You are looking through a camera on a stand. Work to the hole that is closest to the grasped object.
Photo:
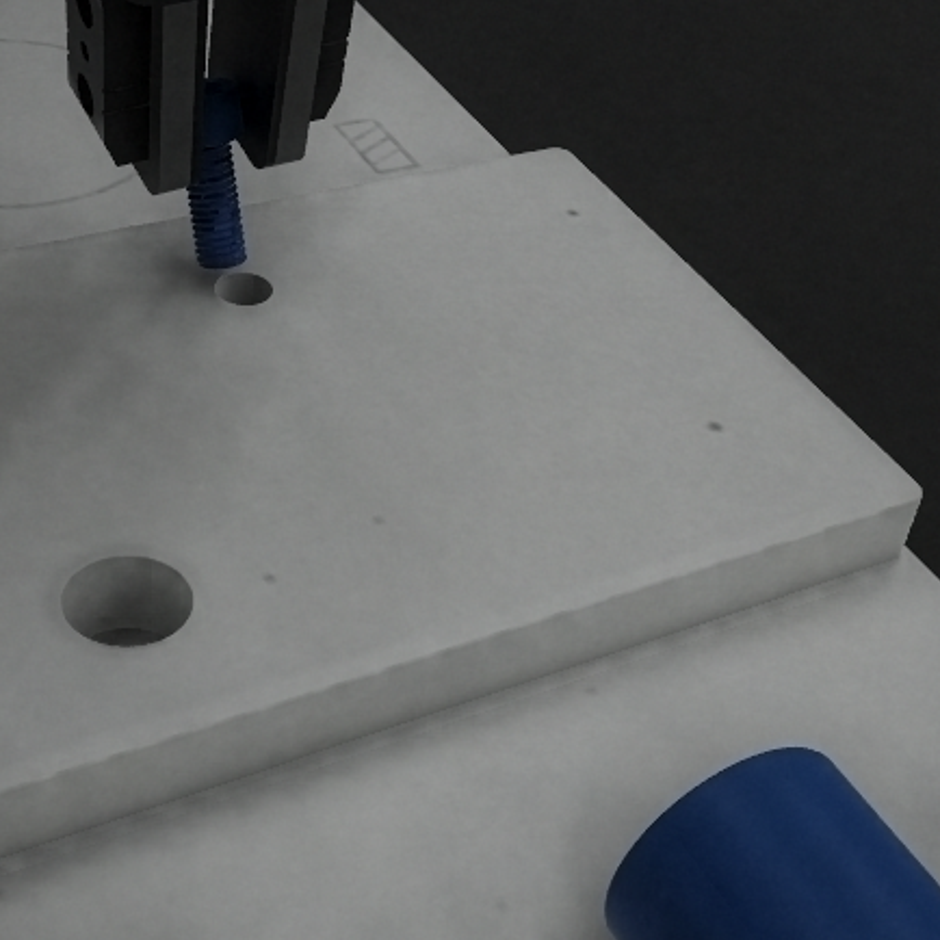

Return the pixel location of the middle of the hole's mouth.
[243, 288]
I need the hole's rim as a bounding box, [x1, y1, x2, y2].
[215, 272, 272, 304]
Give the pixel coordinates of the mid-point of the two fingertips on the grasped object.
[204, 105]
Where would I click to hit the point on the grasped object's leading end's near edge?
[220, 269]
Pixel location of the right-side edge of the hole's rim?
[272, 290]
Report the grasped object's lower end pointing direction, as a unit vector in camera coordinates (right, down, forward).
[0.08, 0.89, 0.45]
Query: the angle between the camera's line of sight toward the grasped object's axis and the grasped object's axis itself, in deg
72 degrees
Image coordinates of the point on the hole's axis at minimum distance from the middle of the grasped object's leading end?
[244, 269]
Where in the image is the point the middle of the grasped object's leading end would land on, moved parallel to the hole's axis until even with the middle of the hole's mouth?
[221, 279]
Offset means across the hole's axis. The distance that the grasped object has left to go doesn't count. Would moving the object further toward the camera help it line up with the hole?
Yes
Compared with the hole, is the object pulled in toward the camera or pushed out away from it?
Pushed out
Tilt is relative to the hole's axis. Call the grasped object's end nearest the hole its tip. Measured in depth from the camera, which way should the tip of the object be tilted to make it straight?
Away from the camera
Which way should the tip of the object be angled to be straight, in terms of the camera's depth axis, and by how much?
Away from the camera, 16°
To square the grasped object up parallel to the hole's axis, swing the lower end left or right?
left
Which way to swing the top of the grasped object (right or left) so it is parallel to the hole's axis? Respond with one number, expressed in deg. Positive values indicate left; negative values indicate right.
-10
